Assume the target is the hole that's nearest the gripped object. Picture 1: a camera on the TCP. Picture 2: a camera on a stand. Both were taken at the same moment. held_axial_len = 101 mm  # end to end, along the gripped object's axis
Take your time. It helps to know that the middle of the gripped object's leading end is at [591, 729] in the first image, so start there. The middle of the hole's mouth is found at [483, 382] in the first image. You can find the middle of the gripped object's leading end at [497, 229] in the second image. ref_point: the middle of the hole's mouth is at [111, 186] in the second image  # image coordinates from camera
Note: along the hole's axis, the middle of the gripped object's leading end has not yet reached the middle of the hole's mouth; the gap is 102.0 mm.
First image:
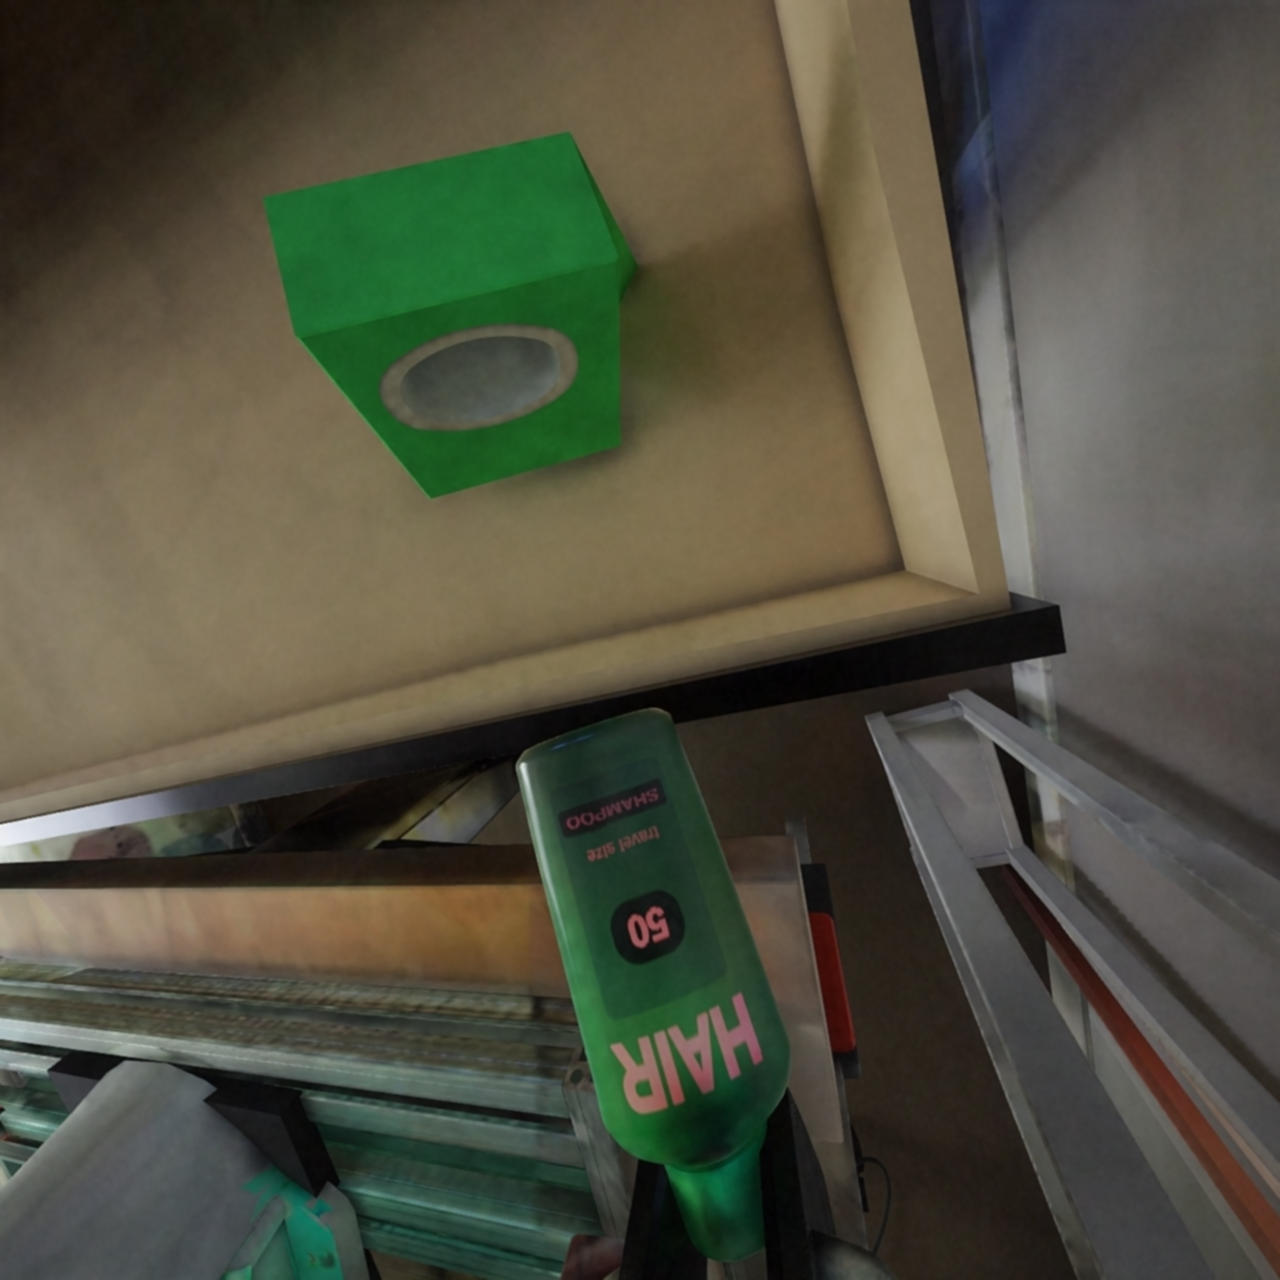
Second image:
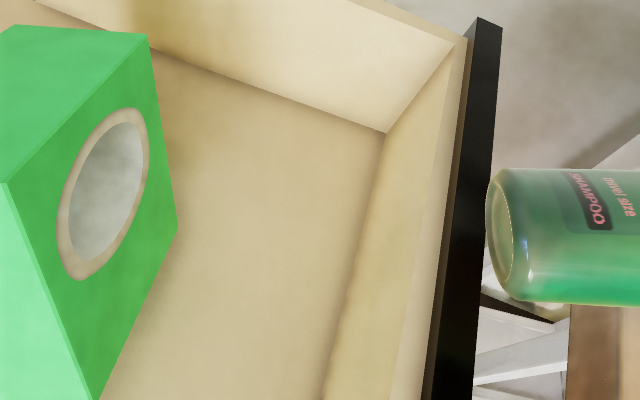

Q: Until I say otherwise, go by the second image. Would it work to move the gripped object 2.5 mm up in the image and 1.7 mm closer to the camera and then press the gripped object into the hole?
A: Not yet. Swing the gripped object's rear end 3° down in the image and 3° farther from the camera, pivoting on its leading end. Then make that move, and slide it straight in.
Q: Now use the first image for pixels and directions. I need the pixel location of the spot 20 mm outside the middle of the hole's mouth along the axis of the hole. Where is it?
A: [502, 443]
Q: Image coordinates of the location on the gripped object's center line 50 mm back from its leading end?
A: [656, 941]
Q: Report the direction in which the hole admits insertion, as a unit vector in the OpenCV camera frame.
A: [-0.32, -0.93, 0.18]
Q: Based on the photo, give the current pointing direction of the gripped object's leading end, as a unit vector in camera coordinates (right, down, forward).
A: [-0.32, -0.92, 0.24]
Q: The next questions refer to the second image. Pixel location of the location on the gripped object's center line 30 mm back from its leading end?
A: [618, 234]
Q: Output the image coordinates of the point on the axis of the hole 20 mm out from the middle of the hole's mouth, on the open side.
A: [185, 193]
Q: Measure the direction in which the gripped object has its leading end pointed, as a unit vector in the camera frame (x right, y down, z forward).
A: [-1.00, -0.03, 0.08]
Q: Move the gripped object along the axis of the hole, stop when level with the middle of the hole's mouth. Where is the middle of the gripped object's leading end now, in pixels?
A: [112, 196]
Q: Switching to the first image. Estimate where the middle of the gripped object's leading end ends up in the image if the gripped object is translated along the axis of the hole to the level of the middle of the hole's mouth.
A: [485, 390]
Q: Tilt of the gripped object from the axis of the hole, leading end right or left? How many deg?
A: 0°
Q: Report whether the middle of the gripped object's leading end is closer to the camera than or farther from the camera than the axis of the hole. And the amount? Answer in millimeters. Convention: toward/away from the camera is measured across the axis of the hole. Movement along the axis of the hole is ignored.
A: farther, 3.0 mm
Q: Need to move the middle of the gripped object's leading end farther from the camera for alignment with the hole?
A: no
